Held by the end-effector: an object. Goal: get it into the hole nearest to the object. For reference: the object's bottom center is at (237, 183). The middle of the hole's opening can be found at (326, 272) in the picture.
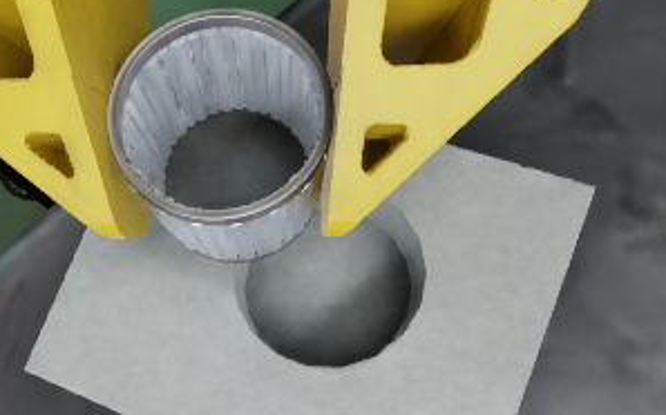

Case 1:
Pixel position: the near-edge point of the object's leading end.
(256, 261)
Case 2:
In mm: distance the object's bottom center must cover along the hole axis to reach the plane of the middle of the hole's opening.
Hard to tell from nearly end-on: probably 1 to 12 mm. A side view would settle it.
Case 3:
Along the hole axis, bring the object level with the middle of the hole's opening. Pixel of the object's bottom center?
(242, 193)
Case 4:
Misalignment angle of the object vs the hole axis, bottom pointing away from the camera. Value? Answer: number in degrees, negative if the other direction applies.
1.0
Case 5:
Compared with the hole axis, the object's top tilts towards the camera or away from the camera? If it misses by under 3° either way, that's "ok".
ok
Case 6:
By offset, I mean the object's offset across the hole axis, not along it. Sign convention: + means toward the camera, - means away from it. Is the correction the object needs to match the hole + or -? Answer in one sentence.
The correction is +.
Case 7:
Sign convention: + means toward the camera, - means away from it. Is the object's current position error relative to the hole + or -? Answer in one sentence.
The error is -.
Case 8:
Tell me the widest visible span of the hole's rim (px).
192
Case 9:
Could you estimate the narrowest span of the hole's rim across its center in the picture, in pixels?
184
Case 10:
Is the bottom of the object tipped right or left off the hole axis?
left
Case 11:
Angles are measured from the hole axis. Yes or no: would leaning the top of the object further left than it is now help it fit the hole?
yes
